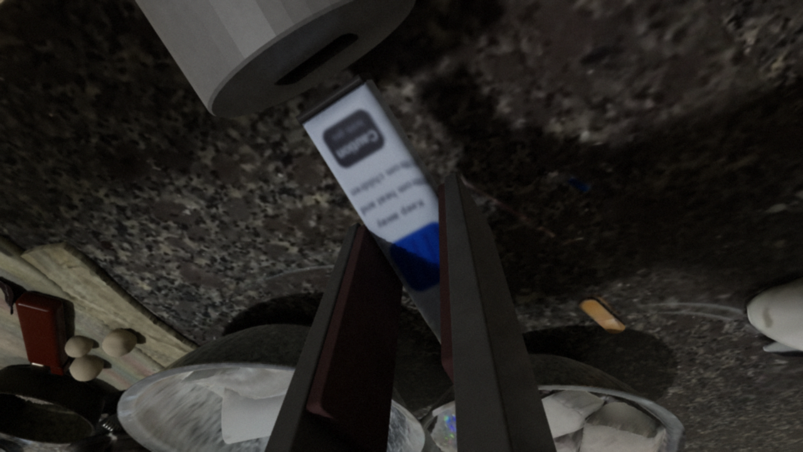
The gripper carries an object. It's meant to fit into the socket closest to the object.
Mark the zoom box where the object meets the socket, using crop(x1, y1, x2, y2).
crop(210, 0, 540, 330)
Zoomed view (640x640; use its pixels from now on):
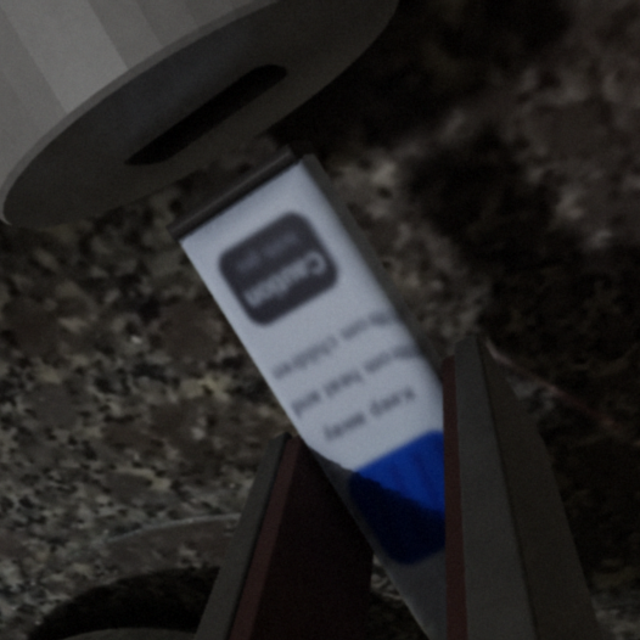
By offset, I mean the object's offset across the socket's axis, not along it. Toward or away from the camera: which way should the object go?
Toward the camera
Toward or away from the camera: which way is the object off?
Away from the camera
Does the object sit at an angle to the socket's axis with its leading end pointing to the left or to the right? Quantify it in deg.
left, 1°
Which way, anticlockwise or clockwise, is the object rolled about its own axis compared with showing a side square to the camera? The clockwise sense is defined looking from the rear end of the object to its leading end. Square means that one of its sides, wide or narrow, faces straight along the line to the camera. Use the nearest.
anticlockwise
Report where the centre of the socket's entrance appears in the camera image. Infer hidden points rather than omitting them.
(207, 117)
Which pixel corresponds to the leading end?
(238, 182)
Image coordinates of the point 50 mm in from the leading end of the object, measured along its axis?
(425, 499)
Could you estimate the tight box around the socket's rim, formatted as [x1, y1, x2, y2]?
[122, 64, 288, 165]
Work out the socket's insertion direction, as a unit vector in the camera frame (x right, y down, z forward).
[-0.49, -0.84, -0.23]
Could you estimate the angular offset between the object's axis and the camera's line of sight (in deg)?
83°
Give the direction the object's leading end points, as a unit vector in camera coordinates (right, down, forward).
[-0.50, -0.83, -0.24]
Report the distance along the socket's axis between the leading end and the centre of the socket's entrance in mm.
8 mm
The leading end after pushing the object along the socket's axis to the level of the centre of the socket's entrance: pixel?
(205, 126)
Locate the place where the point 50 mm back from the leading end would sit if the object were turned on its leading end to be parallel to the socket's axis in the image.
(422, 503)
